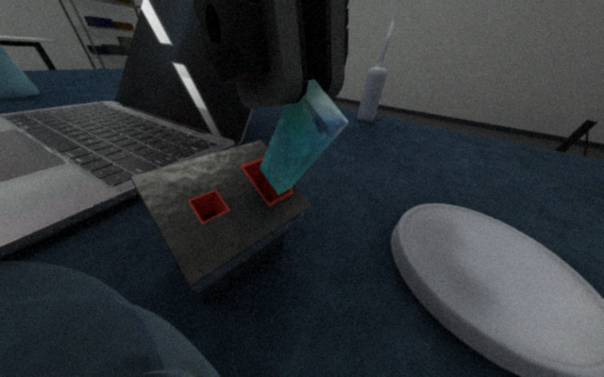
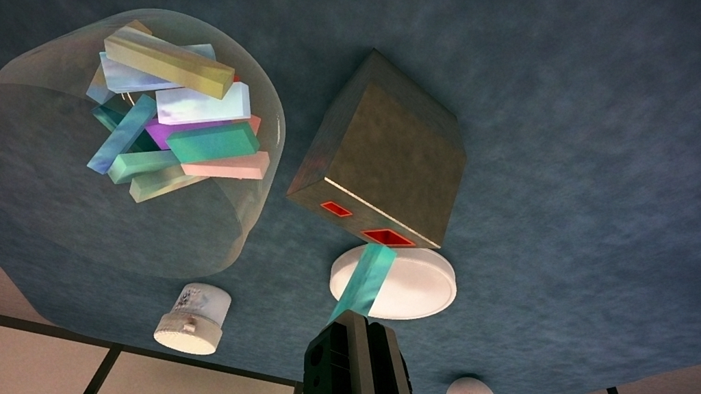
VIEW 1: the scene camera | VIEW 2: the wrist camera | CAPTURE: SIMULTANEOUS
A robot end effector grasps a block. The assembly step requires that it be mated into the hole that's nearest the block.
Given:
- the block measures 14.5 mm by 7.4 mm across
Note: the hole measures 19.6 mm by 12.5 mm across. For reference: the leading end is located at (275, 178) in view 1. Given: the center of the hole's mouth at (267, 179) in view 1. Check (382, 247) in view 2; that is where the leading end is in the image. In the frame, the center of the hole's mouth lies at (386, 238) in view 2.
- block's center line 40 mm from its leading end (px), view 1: (318, 108)
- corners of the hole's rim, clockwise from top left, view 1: (243, 167), (267, 158), (291, 190), (268, 203)
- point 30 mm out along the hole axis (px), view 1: (290, 129)
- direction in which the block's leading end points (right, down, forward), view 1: [-0.39, 0.38, 0.84]
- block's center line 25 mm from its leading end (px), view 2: (355, 302)
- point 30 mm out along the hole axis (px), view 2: (361, 308)
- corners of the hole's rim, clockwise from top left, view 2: (362, 232), (388, 230), (412, 244), (384, 244)
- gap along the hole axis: 3.8 mm
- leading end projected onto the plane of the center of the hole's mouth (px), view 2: (385, 239)
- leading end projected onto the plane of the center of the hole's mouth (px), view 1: (273, 182)
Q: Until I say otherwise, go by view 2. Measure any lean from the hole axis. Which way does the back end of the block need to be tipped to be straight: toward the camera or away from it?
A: The back end needs to be tipped toward the camera.
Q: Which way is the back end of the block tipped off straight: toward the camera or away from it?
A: The back end is tipped away from the camera.
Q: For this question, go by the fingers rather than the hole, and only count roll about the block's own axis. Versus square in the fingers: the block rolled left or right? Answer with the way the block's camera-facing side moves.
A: left
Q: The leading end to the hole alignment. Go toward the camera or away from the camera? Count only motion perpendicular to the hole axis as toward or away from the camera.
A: toward
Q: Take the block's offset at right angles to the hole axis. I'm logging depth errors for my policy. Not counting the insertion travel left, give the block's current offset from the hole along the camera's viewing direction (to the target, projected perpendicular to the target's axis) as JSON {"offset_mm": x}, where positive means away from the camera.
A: {"offset_mm": 2.8}
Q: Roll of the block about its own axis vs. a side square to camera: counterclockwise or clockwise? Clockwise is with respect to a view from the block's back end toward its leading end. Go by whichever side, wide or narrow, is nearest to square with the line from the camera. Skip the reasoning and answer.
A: clockwise
